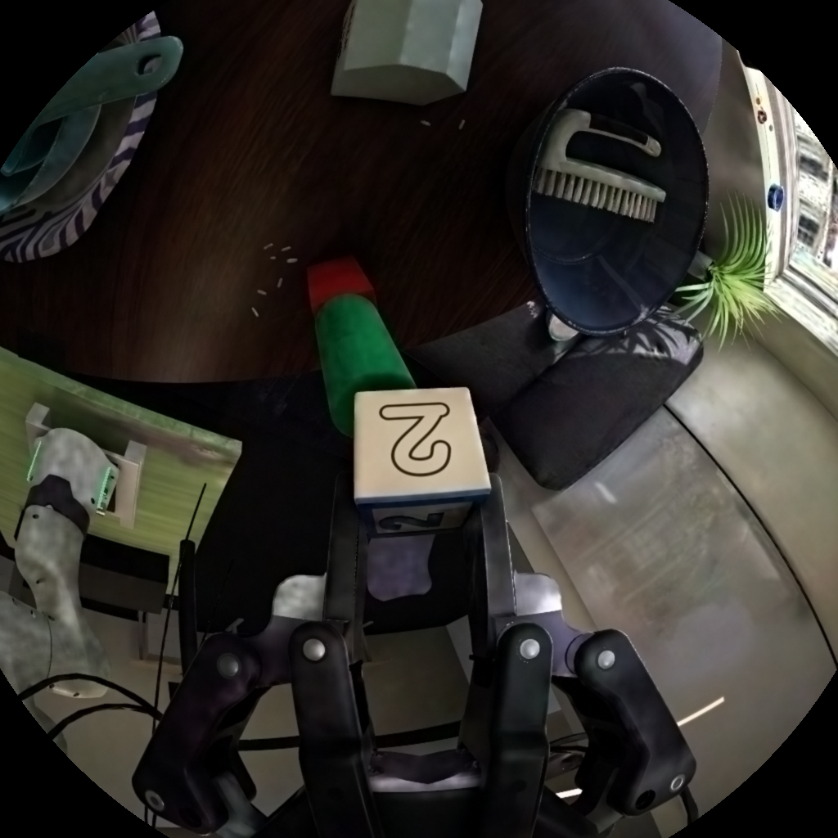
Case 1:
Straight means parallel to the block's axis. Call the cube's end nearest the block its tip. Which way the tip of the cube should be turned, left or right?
It should be turned to the left.

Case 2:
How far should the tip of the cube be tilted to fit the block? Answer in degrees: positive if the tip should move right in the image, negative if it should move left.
-14.9°

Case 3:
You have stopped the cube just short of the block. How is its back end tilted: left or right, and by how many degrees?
Left, 14.9°

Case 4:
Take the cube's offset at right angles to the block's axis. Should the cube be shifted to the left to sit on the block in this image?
Yes

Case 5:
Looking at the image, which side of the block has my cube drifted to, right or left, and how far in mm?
Right, 8.3 mm

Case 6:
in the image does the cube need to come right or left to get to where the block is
left

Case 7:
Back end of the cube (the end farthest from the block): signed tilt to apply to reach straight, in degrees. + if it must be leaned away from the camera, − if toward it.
-7.7°
